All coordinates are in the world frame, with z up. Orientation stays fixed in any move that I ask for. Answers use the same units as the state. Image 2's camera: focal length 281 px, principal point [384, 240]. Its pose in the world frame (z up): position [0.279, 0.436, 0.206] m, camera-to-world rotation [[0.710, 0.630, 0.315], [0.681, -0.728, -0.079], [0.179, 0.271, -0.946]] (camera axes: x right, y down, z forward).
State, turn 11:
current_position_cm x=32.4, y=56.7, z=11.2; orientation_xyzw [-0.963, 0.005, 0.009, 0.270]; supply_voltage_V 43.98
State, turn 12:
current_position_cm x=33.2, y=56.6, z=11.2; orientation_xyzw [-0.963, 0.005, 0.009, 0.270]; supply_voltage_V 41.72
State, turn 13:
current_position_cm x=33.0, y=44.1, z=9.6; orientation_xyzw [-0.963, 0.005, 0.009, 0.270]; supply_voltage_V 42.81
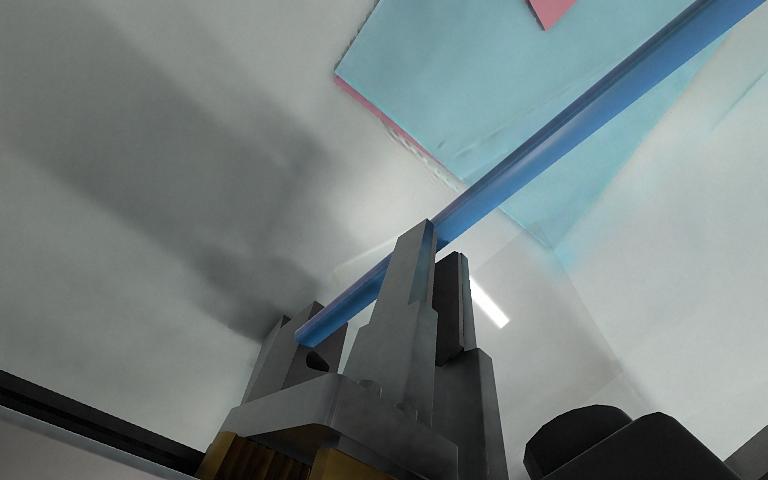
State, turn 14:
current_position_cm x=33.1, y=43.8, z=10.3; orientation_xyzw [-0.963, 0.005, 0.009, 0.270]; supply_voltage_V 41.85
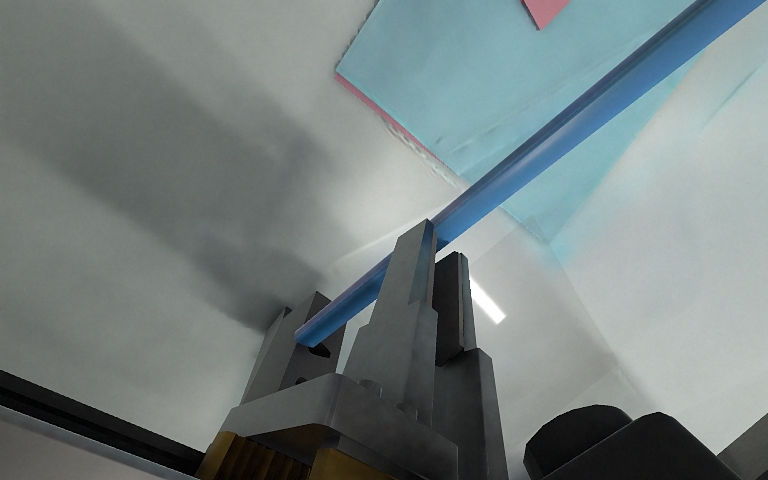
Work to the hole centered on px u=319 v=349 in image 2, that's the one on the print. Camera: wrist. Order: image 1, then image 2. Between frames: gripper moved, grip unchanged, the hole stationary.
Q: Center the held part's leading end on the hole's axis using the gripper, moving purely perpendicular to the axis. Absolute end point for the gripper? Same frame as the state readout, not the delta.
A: x=34.3, y=43.9, z=10.1
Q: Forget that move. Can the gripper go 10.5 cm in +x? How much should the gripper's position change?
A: x=10.5, y=0.0, z=0.0
